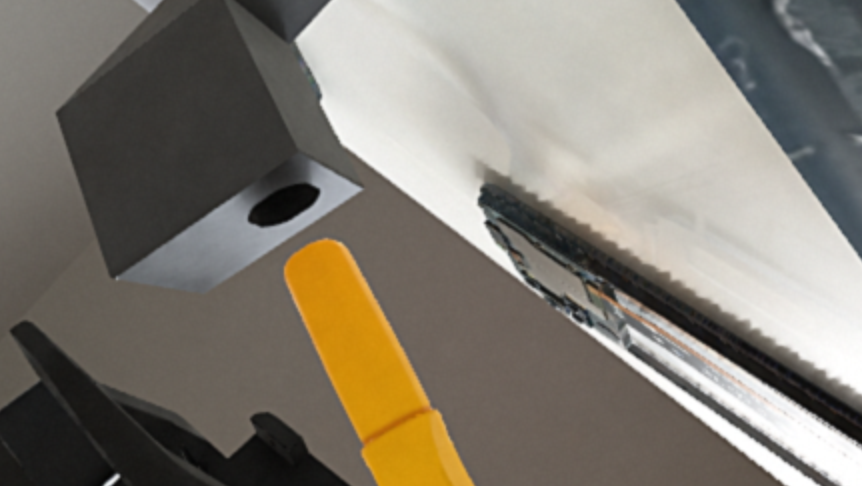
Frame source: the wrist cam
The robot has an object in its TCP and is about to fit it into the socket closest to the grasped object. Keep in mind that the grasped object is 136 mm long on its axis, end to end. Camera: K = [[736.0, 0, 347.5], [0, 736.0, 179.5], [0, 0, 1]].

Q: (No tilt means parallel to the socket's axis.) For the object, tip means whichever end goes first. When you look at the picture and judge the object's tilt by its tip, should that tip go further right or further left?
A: The tip should go further right.
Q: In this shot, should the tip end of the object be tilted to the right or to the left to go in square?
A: It should be tilted to the right.
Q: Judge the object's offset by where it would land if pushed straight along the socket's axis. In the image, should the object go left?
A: Yes
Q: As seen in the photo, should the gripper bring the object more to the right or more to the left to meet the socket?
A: It should bring it more to the left.
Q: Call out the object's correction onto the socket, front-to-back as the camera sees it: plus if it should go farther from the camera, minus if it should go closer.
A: -4.7 mm
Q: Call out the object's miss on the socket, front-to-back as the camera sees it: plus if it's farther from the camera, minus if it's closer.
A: +4.7 mm
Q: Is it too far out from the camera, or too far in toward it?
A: Too far out from the camera, 4.7 mm.
